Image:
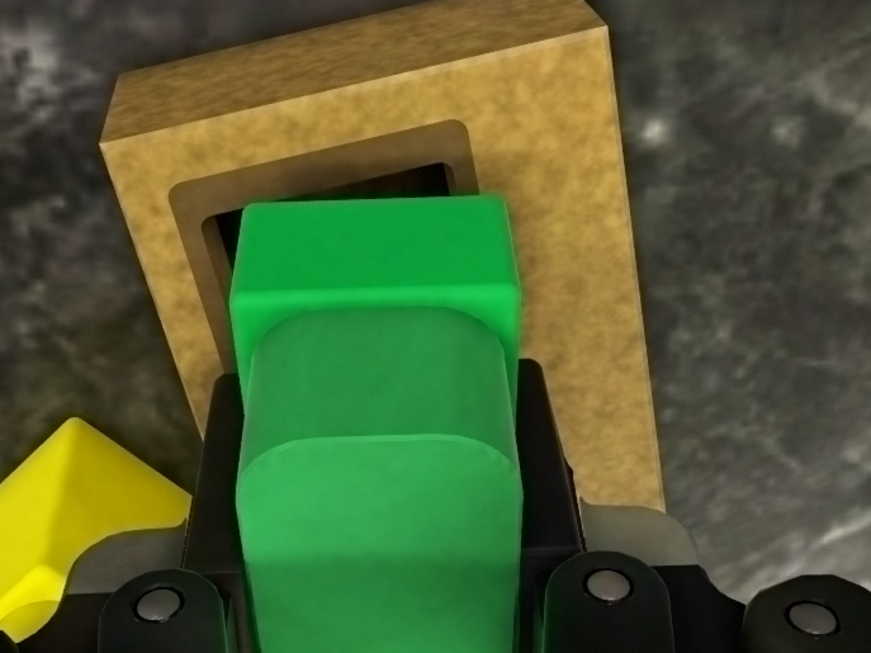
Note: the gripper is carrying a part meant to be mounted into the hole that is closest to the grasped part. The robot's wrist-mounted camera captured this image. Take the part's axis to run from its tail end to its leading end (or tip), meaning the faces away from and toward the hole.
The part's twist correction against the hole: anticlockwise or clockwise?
The twist correction is anticlockwise.
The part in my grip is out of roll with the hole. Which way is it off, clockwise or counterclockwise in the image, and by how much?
Clockwise, by 9°.
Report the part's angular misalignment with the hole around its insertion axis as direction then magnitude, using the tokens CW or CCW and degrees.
CW 9
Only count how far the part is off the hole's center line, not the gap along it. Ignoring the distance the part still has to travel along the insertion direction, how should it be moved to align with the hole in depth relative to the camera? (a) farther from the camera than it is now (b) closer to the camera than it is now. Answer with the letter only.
a
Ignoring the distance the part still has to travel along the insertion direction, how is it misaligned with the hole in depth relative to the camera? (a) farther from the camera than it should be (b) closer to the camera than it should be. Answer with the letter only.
b
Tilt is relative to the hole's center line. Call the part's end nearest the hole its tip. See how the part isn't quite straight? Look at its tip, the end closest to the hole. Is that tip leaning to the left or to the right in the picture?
Right
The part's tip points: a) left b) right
b
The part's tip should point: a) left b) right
a
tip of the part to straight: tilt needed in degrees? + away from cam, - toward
+8°
